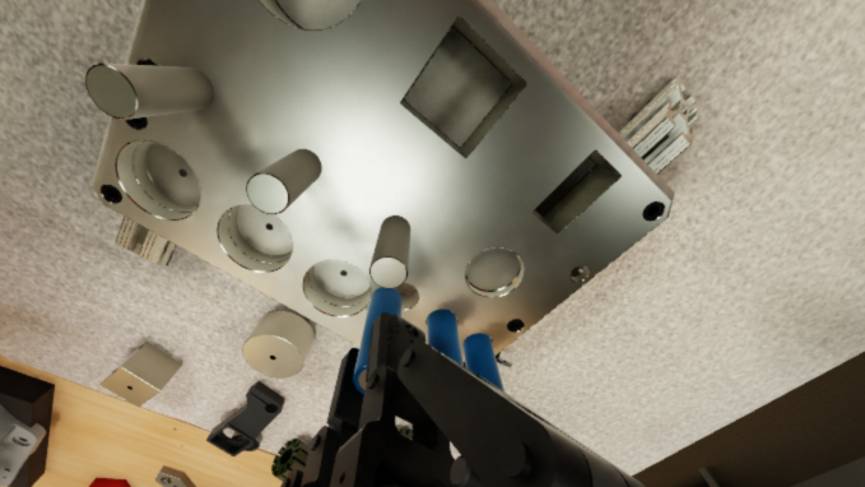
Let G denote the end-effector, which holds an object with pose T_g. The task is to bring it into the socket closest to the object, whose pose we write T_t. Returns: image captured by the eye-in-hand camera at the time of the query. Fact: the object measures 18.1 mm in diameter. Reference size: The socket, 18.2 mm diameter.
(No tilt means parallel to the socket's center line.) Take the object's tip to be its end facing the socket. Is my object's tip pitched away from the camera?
Yes.

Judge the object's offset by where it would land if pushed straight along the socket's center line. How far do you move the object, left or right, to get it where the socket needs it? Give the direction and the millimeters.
9 mm right

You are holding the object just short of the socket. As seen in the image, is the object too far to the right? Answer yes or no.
No
